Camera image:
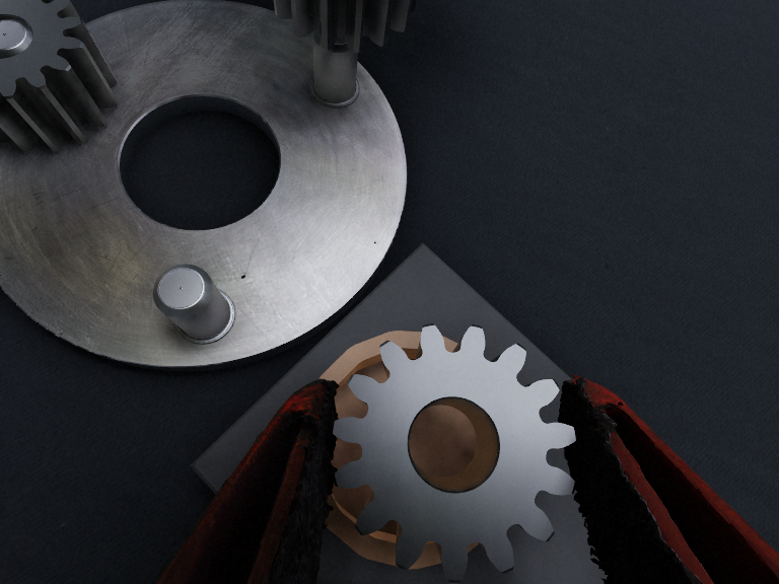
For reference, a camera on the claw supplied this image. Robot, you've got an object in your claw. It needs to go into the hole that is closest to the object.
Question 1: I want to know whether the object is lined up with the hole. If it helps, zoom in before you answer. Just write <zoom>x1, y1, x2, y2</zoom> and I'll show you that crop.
<zoom>250, 224, 610, 584</zoom>
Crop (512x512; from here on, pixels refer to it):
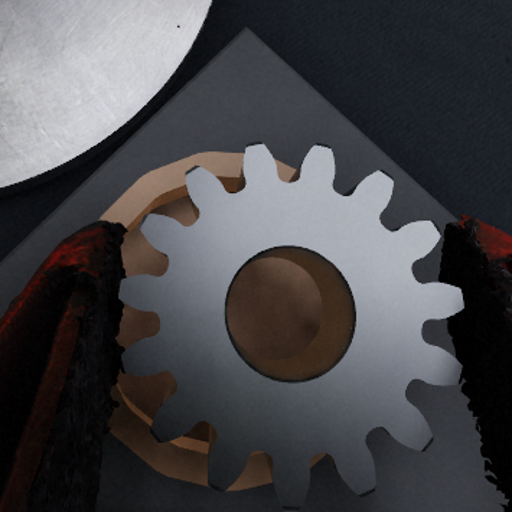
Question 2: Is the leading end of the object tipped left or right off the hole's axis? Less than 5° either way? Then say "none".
right
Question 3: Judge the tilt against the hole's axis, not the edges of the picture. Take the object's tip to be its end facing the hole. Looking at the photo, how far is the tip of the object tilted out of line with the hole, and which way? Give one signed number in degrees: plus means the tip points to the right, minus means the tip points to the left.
8.2°
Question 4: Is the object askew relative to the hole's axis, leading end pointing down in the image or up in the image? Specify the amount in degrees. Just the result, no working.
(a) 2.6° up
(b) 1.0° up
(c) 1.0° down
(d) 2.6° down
a
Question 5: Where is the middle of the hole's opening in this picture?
[233, 308]
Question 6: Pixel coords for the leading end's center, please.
[273, 307]
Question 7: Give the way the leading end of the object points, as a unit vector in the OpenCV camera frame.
[0.02, 0.27, 0.96]
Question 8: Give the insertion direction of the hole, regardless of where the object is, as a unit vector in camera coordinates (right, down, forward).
[-0.12, 0.31, 0.94]
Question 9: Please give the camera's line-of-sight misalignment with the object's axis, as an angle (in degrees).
4.7
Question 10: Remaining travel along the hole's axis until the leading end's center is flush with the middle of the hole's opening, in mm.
Unclear when looking along the axis: about 10 to 24 mm. A look from the side would settle it.
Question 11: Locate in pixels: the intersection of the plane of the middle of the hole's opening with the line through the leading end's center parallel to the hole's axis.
[253, 309]
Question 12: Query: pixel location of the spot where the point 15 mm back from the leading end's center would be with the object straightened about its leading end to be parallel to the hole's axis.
[297, 304]
